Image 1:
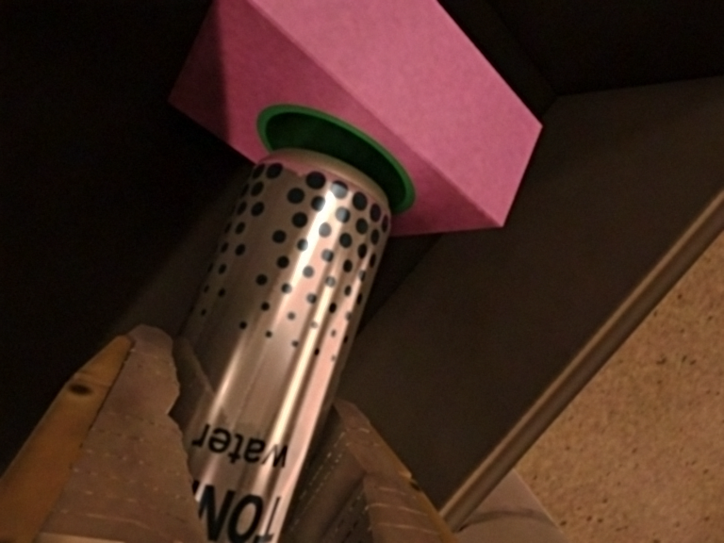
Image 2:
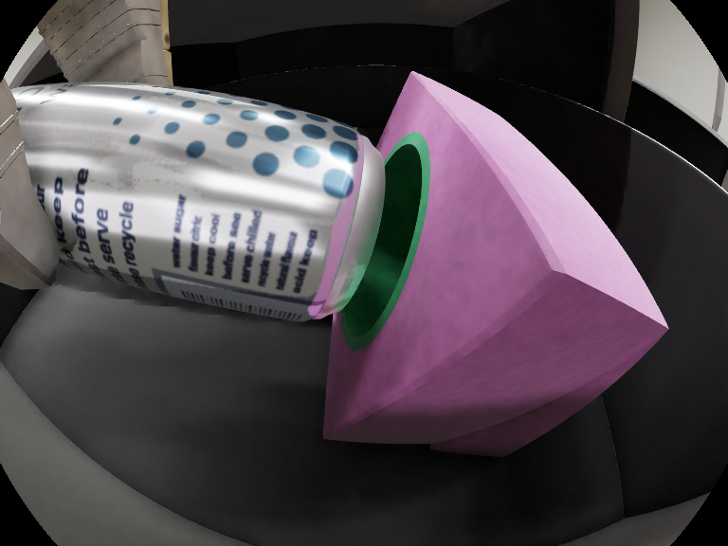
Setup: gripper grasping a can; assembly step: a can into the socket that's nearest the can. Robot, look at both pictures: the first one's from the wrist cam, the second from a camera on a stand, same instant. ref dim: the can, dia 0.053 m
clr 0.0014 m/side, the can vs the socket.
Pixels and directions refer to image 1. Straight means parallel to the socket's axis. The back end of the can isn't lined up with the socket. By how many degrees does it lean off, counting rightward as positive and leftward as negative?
+6°

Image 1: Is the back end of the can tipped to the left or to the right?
right

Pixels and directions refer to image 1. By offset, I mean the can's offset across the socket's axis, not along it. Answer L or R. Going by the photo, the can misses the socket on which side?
R

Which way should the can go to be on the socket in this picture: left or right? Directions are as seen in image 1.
left
